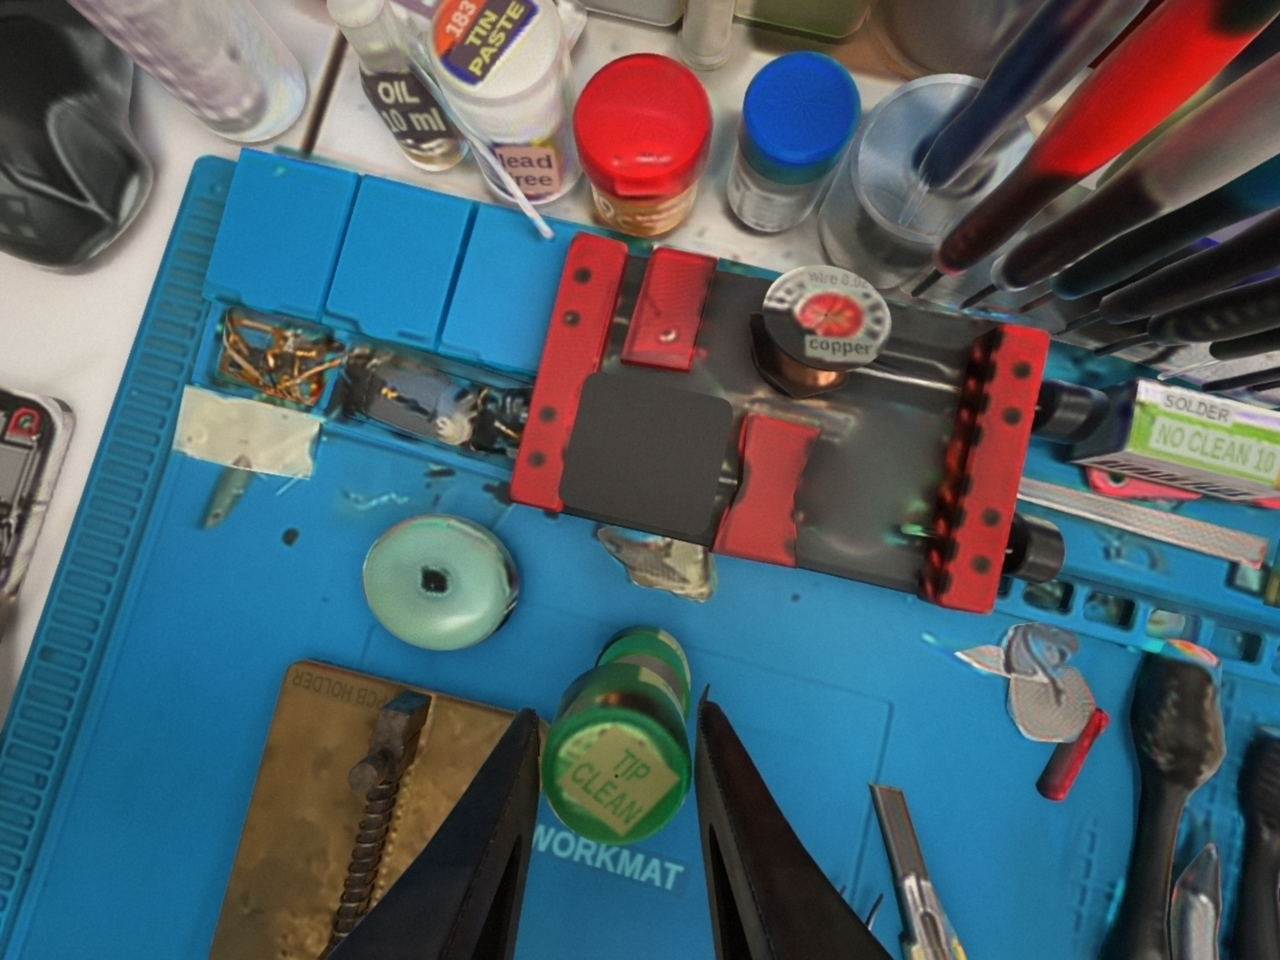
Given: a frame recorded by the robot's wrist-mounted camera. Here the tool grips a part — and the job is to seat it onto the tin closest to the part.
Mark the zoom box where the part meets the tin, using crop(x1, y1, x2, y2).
crop(510, 560, 780, 830)
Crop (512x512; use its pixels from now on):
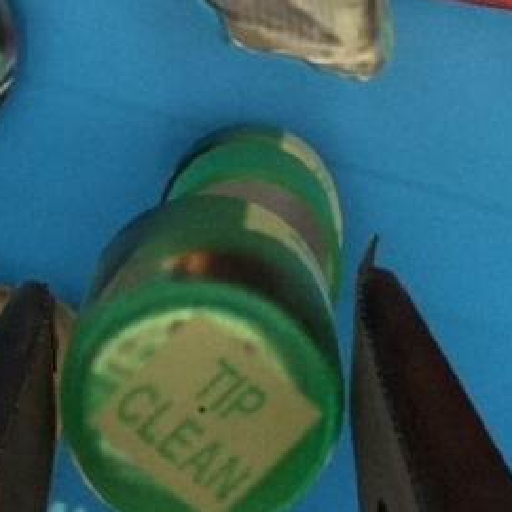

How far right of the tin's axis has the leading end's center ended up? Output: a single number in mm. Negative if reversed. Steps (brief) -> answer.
Leading end at (206, 317), tin at (245, 267)
Gap along the axis ≈ 13.4 mm
Pushed straight on, it lands at (214, 271)
Its miss has a component of 31.1 px left
Scale that way ≈ 7.38 px/mm
Offset = 31.1 / 7.38 = 4.2 mm
Final answer: -4.2

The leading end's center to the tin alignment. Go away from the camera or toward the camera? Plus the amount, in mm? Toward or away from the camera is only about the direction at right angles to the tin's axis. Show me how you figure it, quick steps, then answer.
Leading end at (206, 317), tin at (245, 267)
Gap along the axis ≈ 13.4 mm
Pushed straight on, it lands at (214, 271)
Its miss has a component of 8.3 px away from the camera
Scale that way ≈ 7.58 px/mm
Offset = 8.3 / 7.58 = 1.1 mm
Final answer: 1.1 mm toward

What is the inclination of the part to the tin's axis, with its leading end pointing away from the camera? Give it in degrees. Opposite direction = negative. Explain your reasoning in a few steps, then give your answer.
Leading end at (206, 317)
10 mm back along its center line: (203, 367)
If it were straight, that would be at (199, 360)
The difference has a component of 6.7 px away from the camera
At about 9.51 px/mm, that's 6.7 / 9.51 = 0.7 mm
Its rear end leans asin(0.7 / 10) = 4° that way, so its leading end points toward the camera
Final answer: -4

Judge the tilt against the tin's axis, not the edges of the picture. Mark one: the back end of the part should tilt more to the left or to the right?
left

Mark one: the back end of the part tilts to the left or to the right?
right
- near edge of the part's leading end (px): (221, 194)
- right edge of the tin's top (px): (343, 280)
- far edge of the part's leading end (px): (191, 440)
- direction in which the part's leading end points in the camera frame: [-0.02, -0.01, 1.00]
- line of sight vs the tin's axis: 22°
